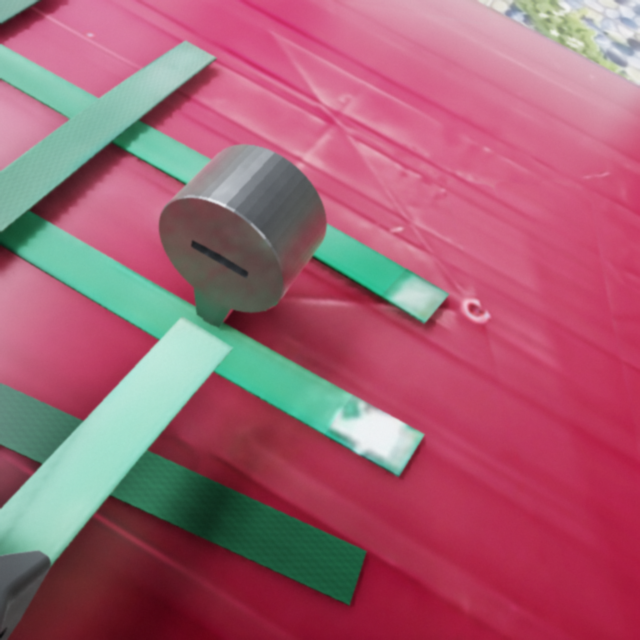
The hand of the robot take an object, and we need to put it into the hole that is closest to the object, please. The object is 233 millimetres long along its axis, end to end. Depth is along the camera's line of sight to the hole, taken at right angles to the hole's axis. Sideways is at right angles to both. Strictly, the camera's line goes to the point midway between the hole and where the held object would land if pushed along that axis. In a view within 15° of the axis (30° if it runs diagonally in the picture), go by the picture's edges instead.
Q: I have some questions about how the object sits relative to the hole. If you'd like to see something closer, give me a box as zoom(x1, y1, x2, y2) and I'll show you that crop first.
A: zoom(0, 190, 300, 490)
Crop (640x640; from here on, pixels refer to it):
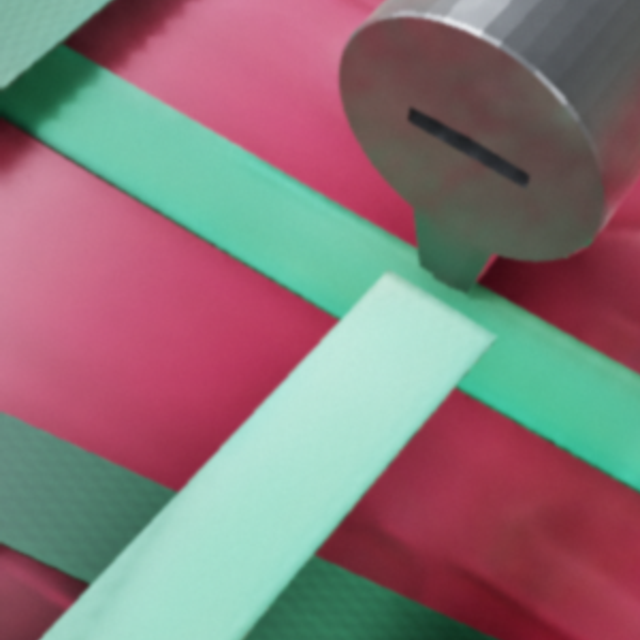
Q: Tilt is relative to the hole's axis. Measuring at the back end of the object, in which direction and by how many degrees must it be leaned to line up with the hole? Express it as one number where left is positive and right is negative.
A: -3°
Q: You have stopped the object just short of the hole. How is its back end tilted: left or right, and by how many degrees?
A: Left, 3°
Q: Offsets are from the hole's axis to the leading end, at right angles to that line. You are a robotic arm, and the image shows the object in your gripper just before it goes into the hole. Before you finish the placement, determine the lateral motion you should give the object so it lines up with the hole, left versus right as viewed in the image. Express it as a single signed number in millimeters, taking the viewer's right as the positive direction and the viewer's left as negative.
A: -10.1 mm
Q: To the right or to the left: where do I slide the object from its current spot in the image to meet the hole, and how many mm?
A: To the left, 10.1 mm
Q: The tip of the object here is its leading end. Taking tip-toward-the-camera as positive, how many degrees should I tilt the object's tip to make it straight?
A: 4 degrees
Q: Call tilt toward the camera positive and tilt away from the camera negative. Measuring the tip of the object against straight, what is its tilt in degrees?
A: -4°
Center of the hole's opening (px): (468, 146)
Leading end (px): (442, 304)
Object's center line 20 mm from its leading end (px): (345, 413)
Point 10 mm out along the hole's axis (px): (426, 194)
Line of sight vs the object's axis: 55°
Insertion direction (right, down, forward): [0.44, -0.67, 0.60]
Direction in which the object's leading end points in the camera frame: [0.44, -0.61, 0.66]
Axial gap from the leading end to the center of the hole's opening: 21.8 mm
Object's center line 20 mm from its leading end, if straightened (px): (348, 422)
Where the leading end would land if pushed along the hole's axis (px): (531, 191)
